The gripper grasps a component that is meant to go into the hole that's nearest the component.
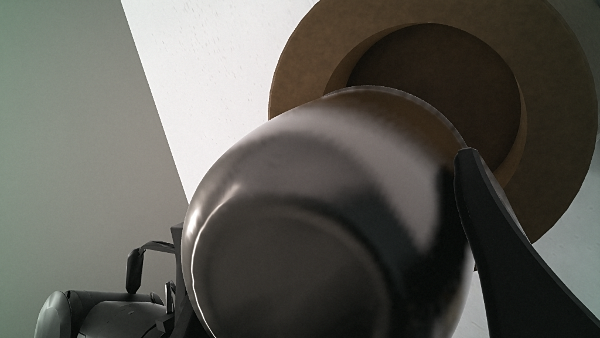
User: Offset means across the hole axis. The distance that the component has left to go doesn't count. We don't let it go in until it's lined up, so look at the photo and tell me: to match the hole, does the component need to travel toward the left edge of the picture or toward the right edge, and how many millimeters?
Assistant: Toward the right edge, 11.5 mm
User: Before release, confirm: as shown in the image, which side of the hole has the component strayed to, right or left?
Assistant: Left
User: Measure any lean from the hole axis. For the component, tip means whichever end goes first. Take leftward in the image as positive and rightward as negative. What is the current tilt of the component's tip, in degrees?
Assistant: -2°
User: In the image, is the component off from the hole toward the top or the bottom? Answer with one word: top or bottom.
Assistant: bottom
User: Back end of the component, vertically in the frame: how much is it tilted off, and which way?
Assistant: 4°, down
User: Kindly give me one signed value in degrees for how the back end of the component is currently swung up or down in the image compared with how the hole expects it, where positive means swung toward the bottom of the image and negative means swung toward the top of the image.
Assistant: +4°
